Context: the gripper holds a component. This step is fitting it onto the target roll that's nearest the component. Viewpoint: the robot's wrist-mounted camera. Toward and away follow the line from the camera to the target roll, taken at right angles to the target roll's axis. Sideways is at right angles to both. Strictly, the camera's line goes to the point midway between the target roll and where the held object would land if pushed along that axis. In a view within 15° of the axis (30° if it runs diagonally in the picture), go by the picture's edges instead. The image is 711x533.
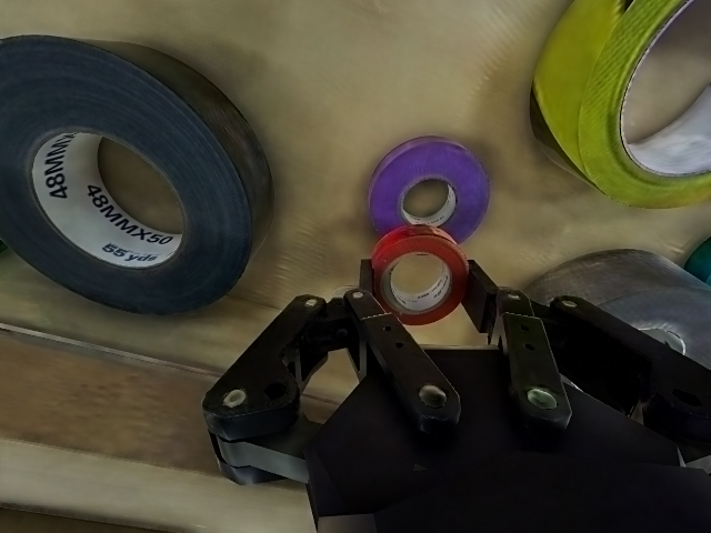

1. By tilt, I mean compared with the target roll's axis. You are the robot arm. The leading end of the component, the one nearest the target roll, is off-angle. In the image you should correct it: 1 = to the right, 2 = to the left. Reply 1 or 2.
1

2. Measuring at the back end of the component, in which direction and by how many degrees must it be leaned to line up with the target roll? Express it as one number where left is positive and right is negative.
+3°

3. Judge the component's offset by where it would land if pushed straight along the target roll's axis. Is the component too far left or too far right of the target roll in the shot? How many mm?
Left, 19.4 mm

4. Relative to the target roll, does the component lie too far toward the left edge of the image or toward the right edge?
It lies too far toward the left edge.

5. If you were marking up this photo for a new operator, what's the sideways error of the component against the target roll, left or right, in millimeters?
Left, 19.4 mm

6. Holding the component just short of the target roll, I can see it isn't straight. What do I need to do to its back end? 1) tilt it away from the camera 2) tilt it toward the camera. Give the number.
1

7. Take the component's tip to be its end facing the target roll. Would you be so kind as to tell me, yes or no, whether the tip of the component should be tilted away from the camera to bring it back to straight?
No

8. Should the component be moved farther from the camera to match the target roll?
No
